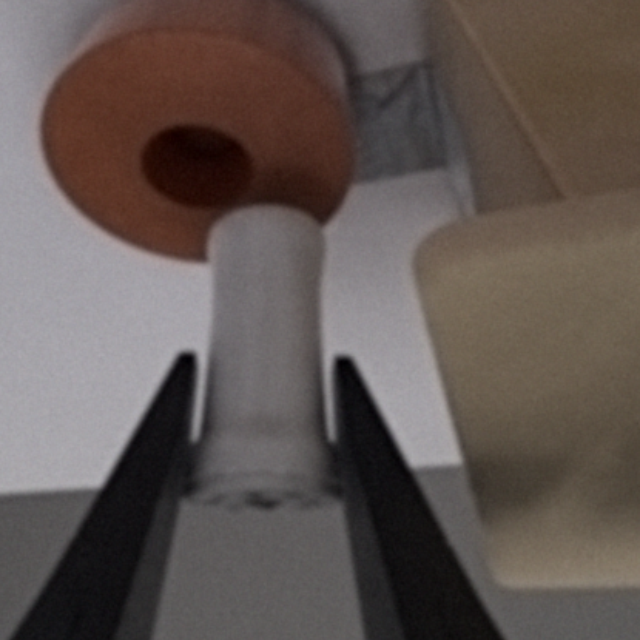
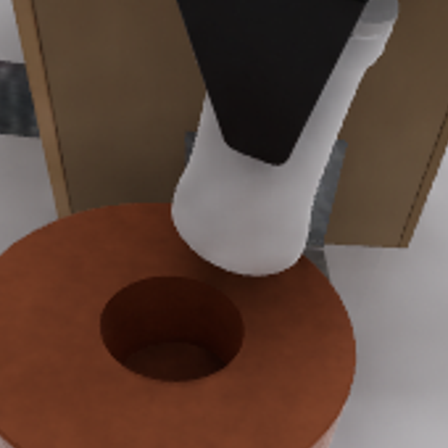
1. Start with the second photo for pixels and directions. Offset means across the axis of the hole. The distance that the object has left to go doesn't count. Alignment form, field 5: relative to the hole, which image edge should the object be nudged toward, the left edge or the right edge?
Left edge
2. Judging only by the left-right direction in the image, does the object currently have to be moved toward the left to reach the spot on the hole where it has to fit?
Yes
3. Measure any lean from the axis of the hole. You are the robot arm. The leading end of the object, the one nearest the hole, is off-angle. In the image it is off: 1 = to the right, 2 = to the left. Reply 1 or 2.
2
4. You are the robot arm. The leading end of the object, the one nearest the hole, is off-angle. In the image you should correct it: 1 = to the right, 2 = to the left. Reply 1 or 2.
1
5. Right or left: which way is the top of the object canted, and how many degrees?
Right, 9 degrees
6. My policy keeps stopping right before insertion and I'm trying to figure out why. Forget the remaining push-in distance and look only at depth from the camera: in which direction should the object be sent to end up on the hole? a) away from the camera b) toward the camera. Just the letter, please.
b
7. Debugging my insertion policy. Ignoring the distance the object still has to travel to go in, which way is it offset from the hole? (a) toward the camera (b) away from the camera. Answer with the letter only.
b
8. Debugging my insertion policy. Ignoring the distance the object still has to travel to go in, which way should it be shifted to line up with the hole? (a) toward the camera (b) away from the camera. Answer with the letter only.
a
